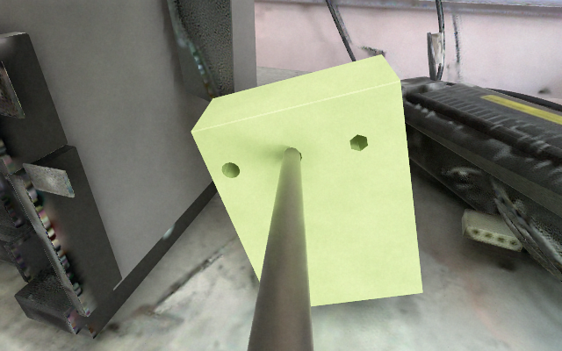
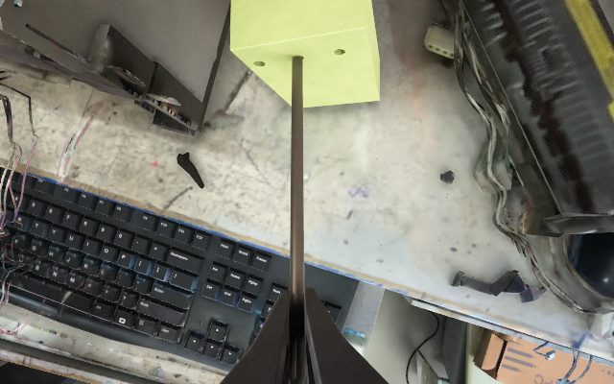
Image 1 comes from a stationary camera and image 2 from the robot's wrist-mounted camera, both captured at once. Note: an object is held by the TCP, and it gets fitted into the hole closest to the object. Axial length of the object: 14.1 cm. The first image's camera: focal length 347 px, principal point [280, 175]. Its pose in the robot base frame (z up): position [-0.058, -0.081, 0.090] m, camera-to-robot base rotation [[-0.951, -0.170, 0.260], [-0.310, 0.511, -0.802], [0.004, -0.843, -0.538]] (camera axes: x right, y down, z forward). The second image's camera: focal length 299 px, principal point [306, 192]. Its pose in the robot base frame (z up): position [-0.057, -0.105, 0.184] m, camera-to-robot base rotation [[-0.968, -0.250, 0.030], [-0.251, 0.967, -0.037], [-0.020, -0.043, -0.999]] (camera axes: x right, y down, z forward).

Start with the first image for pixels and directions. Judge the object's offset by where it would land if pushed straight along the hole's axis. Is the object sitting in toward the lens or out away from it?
in
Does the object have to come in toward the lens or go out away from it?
out
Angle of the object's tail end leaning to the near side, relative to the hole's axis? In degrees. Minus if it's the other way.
18.2
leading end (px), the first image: [291, 155]
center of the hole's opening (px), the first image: [292, 157]
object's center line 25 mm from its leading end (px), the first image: [290, 175]
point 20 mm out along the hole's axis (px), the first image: [289, 192]
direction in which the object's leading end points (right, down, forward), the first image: [0.04, -0.25, 0.97]
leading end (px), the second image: [297, 60]
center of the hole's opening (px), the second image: [297, 58]
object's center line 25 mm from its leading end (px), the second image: [297, 101]
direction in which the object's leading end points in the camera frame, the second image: [-0.01, -0.94, 0.35]
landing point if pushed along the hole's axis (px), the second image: [297, 56]
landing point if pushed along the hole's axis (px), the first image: [291, 152]
